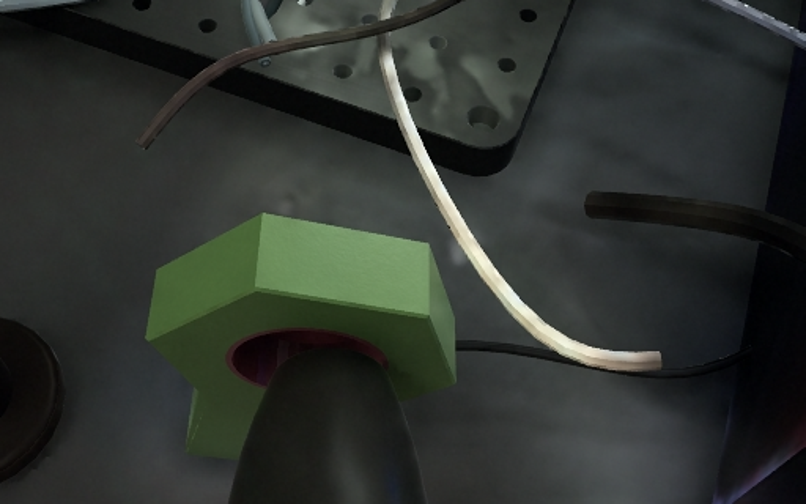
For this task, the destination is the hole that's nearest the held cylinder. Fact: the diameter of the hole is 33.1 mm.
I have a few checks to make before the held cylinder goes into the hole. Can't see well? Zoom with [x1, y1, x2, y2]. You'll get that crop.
[170, 194, 480, 504]
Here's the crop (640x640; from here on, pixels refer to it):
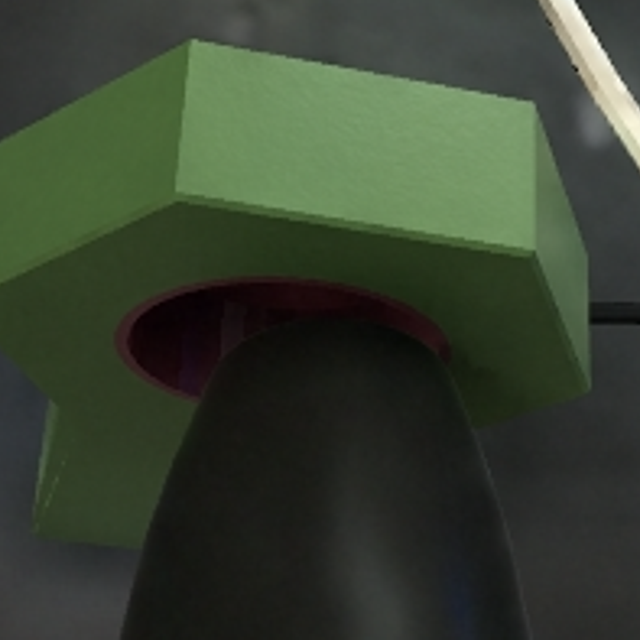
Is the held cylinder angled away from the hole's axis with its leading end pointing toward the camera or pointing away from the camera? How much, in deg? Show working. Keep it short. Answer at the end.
If it were straight, the held cylinder would be seen about 67° from end-on
It's seen about 56° from end-on
Its tail end leans 67 - 56 = 11° toward the camera, so its leading end points away from the camera
Answer: Away, 11 degrees
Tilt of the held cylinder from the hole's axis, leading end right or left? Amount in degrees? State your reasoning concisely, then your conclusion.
Leading end at [331, 381]
20 mm back along its center line: [328, 554]
If it were straight, that would be at [321, 571]
The difference has a component of 5.3 px right
At about 10.34 px/mm, that's 5.3 / 10.34 = 0.5 mm
Its tail end leans asin(0.5 / 20) = 1° that way, so its leading end points left
Answer: Left, 1 degree
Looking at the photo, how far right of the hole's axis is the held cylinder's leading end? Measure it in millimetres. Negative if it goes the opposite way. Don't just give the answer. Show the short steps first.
Leading end at [331, 381], hole at [283, 351]
Gap along the axis ≈ 4.0 mm
Pushed straight in, it lands at [333, 345]
Its miss has a component of 49.4 px right
Scale that way ≈ 9.61 px/mm
Offset = 49.4 / 9.61 = 5.1 mm
Answer: 5.1
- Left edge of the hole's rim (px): [123, 343]
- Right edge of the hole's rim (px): [441, 359]
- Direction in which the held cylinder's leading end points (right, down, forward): [-0.03, -0.74, 0.67]
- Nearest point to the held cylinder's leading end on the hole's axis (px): [281, 386]
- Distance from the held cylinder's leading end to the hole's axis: 5.6 mm
